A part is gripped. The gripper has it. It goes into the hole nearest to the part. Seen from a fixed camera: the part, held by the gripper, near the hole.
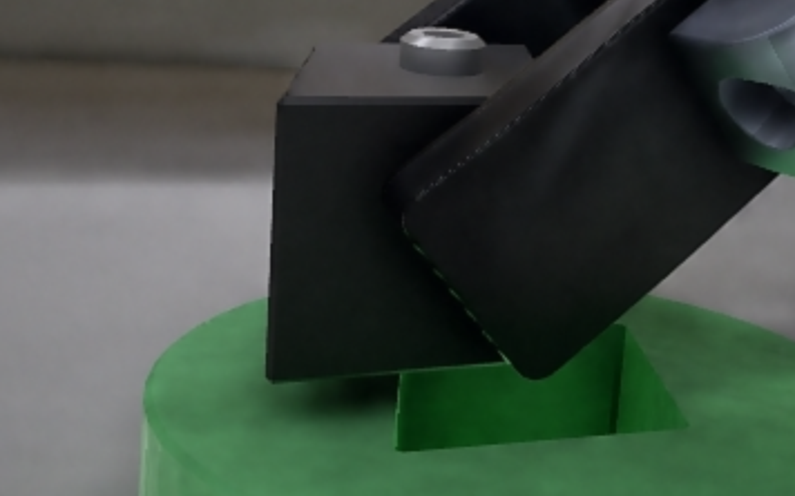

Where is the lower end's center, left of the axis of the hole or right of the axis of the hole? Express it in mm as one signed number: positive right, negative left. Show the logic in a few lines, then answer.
Lower end at (404, 315), hole at (527, 377)
Gap along the axis ≈ 4.9 mm
Pushed straight in, it lands at (401, 363)
Its miss has a component of 127.2 px left
Scale that way ≈ 10.19 px/mm
Offset = 127.2 / 10.19 = 12.5 mm
Final answer: -12.5

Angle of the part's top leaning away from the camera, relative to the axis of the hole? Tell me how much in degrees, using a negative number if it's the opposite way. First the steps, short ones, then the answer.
If it were straight, the part would be seen about 72° from end-on
It's seen about 67° from end-on
Its top leans 72 - 67 = 5° closer to the camera, so its lower end points farther from the camera
Final answer: -5
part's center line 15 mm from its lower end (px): (414, 168)
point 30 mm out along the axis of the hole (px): (553, 73)
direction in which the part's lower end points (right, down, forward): [-0.08, 0.97, 0.22]
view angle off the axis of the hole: 70°
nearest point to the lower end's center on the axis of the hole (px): (532, 328)
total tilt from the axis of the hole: 5°
